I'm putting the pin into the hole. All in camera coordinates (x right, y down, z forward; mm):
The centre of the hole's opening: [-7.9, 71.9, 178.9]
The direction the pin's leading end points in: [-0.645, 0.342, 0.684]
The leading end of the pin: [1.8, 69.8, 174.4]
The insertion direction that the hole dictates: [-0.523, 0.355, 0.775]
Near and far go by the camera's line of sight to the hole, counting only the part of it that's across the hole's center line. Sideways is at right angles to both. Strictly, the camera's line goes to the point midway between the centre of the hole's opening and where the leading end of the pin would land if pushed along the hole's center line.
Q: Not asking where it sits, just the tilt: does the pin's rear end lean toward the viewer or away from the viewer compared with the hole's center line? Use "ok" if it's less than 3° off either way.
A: Away

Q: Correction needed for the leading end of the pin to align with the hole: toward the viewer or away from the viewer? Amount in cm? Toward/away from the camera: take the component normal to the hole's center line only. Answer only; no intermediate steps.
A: 0.57 cm toward

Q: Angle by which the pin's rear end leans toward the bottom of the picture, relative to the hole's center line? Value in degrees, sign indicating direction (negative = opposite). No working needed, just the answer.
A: -1

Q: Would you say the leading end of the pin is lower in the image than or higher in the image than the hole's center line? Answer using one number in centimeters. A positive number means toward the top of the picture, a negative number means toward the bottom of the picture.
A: -0.05
